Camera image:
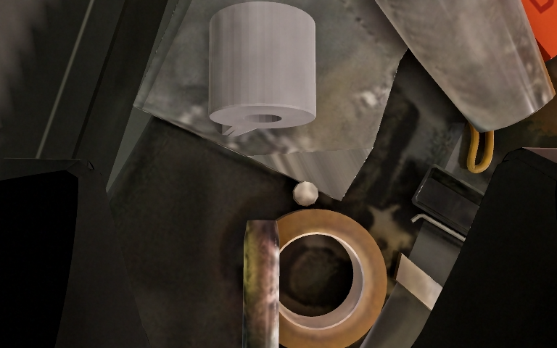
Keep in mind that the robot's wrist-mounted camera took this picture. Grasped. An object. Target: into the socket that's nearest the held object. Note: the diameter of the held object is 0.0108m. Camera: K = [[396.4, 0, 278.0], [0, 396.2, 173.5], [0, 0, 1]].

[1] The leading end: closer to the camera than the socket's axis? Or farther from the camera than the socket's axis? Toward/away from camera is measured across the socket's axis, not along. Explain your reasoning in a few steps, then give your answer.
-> Leading end at (262, 220), socket at (262, 118)
Gap along the axis ≈ 31.1 mm
Pushed straight in, it lands at (262, 120)
Its miss has a component of 1.8 px farther from the camera
Scale that way ≈ 0.69 px/mm
Offset = 1.8 / 0.69 = 2.6 mm
=> Farther
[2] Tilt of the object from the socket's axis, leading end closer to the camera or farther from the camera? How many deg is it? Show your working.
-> Leading end at (262, 220)
30 mm back along its center line: (260, 323)
If it were straight, that would be at (261, 321)
The difference has a component of 2.7 px closer to the camera
At about 1.0 px/mm, that's 2.7 / 1.0 = 2.7 mm
Its back end leans asin(2.7 / 30) = 5° that way, so its leading end points farther from the camera
=> 5° farther
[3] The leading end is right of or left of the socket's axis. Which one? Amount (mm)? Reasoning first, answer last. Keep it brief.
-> Leading end at (262, 220), socket at (262, 118)
Gap along the axis ≈ 31.1 mm
Pushed straight in, it lands at (262, 120)
Its miss has a component of 0.2 px left
Scale that way ≈ 3.24 px/mm
Offset = 0.2 / 3.24 = 0.1 mm
=> 0.1 mm left
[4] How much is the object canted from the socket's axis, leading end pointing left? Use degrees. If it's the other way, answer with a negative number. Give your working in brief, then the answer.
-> Leading end at (262, 220)
30 mm back along its center line: (260, 323)
If it were straight, that would be at (261, 321)
The difference has a component of 1.1 px left
At about 3.37 px/mm, that's 1.1 / 3.37 = 0.3 mm
Its back end leans asin(0.3 / 30) = 1° that way, so its leading end points right
=> -1
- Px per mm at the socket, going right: 3.3
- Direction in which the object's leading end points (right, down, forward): [0.01, -0.99, 0.17]
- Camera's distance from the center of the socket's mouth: 12.2 cm
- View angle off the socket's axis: 78°
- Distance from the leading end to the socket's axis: 2.7 mm
